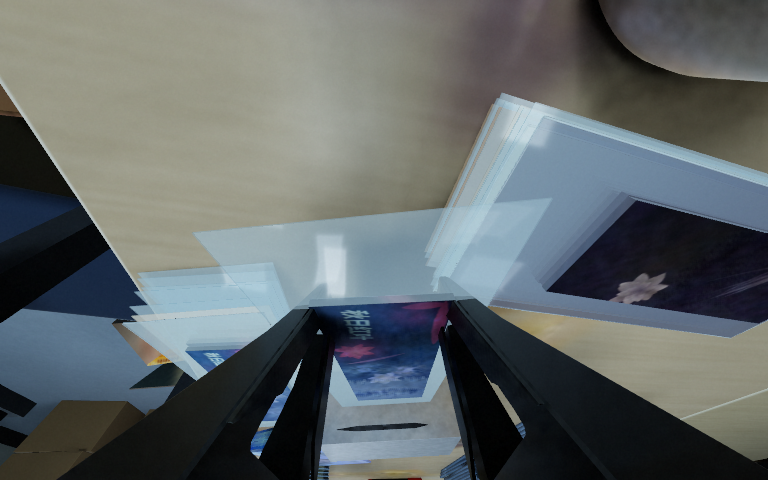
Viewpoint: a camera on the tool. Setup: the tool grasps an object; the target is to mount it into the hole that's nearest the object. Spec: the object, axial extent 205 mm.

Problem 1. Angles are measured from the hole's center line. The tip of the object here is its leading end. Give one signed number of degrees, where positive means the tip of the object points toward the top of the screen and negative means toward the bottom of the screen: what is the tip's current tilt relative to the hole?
7.7
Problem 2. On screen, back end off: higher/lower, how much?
Lower, 7.7°
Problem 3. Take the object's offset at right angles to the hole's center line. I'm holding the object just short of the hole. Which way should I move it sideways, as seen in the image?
Left.
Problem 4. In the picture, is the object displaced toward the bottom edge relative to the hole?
No
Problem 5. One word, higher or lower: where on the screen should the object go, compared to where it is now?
lower
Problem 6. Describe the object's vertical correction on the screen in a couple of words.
Move it down
